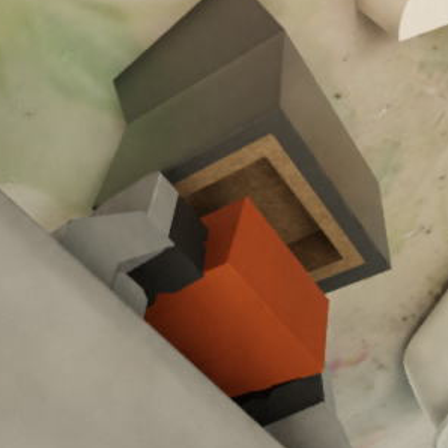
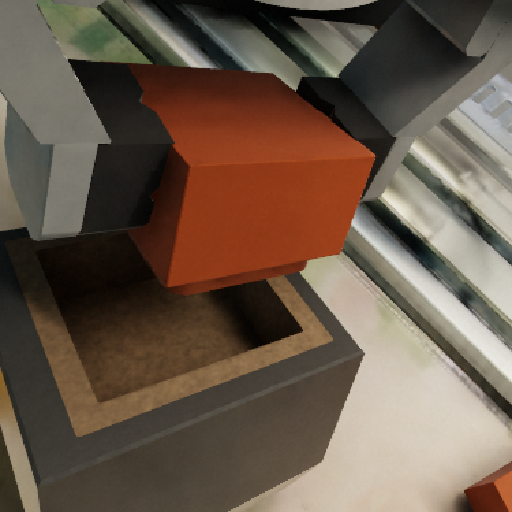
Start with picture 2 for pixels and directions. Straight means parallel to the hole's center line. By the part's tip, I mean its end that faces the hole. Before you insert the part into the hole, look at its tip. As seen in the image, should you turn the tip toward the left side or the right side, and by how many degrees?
The right side, 4.2 degrees
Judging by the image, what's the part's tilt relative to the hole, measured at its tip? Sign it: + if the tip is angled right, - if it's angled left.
-4.2°
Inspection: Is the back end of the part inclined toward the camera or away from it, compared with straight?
The back end is inclined 4.8° away from the camera.
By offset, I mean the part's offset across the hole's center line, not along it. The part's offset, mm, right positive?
5.8 mm
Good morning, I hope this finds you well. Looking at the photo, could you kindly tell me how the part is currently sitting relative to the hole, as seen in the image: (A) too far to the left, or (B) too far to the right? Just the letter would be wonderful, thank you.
B
